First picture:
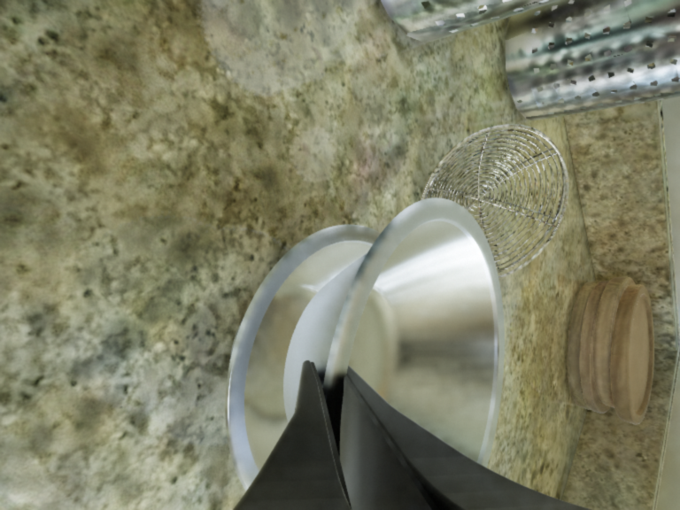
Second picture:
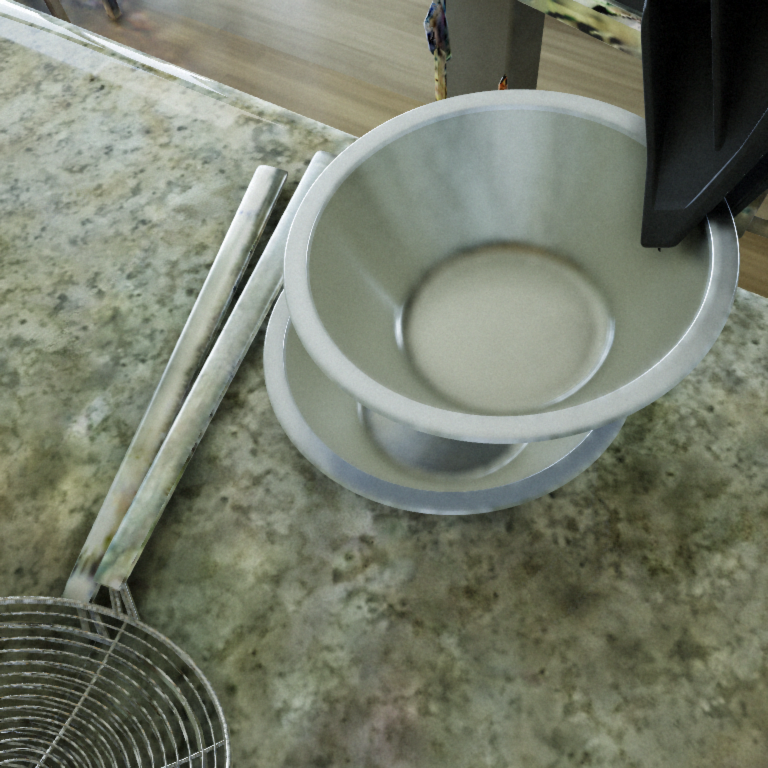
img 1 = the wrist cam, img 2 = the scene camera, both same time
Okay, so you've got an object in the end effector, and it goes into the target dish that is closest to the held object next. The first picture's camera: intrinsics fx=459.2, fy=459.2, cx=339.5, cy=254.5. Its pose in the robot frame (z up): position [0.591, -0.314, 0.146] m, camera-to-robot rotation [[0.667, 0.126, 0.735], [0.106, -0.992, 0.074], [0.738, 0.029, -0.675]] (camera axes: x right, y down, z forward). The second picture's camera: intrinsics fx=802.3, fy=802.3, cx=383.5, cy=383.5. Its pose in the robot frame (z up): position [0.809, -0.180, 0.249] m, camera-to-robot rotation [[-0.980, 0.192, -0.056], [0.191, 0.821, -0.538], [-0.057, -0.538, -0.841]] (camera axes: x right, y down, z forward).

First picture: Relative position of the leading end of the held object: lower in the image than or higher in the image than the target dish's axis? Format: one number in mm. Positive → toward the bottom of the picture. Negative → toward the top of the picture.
-1.8
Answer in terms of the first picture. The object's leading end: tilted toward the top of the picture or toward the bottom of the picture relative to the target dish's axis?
down
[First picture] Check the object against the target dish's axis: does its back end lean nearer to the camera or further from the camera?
further
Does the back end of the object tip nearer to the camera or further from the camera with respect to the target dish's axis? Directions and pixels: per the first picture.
further
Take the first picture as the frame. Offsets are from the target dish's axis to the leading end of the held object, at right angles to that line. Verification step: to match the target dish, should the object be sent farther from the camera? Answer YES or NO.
YES
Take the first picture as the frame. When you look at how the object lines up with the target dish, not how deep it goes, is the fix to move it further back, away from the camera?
Yes
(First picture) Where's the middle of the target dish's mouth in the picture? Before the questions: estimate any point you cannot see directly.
[353, 370]
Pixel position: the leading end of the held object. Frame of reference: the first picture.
[341, 363]
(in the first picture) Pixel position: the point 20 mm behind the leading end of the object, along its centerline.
[379, 372]
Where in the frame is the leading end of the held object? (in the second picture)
[503, 327]
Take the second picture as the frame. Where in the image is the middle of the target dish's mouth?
[448, 338]
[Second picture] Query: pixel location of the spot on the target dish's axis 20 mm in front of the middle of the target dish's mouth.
[448, 305]
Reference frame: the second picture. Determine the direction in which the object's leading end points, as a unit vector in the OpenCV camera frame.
[0.13, 0.51, 0.85]
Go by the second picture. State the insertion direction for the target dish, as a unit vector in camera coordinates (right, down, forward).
[0.06, 0.54, 0.84]
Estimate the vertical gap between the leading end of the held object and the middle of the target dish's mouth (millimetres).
8.6
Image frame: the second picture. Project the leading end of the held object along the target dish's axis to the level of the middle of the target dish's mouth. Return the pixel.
[501, 341]
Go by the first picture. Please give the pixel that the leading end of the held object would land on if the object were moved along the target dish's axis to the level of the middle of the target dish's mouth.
[327, 360]
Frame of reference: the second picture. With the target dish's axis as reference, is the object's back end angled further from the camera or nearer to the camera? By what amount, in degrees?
2° nearer
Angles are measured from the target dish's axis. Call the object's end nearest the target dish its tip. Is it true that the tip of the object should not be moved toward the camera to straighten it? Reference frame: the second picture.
No
